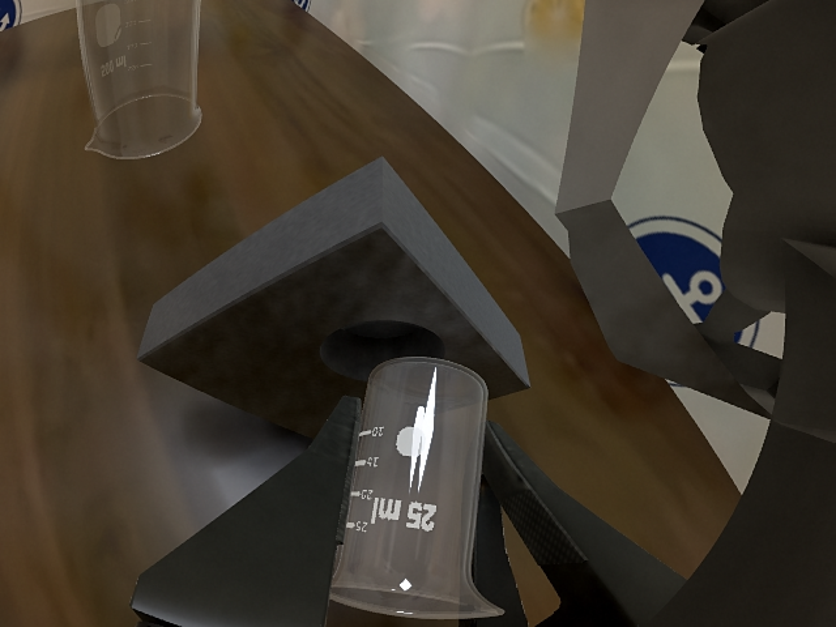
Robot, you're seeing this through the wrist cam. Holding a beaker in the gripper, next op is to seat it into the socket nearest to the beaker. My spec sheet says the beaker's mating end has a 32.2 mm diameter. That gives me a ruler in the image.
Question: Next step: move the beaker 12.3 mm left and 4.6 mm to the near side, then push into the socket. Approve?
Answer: Not yet. Tilt the beaker's rear end 11° right and 4° to the near side, pivoting on its leading end. Then make that move, and push it straight in.
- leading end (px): [429, 378]
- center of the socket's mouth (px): [382, 355]
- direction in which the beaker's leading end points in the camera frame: [0.13, -0.85, 0.51]
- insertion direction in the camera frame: [-0.06, -0.82, 0.57]
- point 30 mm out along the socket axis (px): [385, 464]
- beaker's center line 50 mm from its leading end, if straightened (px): [443, 567]
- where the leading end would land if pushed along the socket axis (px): [428, 361]
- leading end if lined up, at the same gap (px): [382, 372]
